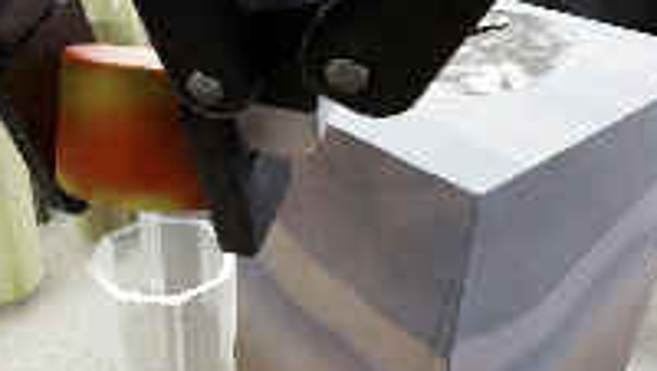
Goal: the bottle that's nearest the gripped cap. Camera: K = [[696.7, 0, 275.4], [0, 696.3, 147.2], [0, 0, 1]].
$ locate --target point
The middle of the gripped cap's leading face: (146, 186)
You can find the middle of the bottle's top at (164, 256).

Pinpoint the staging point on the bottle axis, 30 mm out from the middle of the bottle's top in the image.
(154, 95)
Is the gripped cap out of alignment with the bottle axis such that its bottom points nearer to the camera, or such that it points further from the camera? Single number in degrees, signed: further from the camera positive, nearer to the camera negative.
-14
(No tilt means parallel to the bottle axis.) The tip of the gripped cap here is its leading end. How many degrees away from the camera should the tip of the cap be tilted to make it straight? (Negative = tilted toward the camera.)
14°
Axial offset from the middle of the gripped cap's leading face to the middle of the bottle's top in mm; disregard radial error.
9.5 mm
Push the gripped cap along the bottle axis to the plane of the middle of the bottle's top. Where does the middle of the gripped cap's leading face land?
(149, 231)
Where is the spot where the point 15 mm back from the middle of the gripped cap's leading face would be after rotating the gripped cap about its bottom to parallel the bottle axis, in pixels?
(141, 108)
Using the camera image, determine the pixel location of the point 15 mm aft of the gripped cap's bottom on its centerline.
(154, 102)
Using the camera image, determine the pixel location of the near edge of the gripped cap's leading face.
(151, 214)
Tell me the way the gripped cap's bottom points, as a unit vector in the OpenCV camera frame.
[-0.13, 0.97, 0.21]
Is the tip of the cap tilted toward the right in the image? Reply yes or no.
no
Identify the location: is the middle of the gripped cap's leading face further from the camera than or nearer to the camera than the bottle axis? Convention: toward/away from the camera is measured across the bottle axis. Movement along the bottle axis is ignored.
Further
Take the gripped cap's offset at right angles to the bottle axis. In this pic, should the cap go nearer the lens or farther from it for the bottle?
Nearer
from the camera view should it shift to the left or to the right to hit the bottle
to the right
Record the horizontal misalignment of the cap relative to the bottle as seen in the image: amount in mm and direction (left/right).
2.2 mm left
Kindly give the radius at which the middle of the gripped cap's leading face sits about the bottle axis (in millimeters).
8.2
